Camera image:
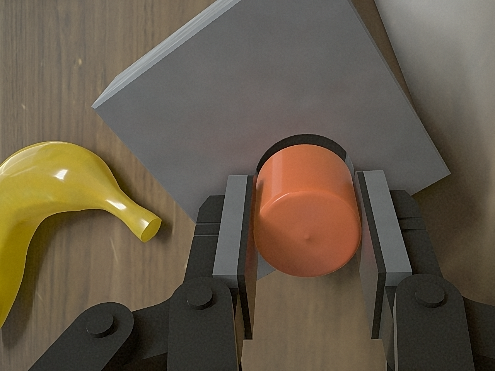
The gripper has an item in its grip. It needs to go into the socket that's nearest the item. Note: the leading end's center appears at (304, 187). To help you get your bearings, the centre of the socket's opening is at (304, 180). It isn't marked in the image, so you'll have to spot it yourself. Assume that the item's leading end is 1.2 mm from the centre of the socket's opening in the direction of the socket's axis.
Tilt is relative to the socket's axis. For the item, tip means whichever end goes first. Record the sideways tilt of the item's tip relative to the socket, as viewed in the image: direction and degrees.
Right, 3°
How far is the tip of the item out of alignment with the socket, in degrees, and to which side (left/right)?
3 degrees, right
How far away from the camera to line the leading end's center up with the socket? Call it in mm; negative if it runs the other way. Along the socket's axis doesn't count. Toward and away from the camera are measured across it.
-2
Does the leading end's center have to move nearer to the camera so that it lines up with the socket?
Yes
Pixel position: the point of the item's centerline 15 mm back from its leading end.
(305, 215)
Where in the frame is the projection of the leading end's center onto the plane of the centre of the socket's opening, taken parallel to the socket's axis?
(303, 185)
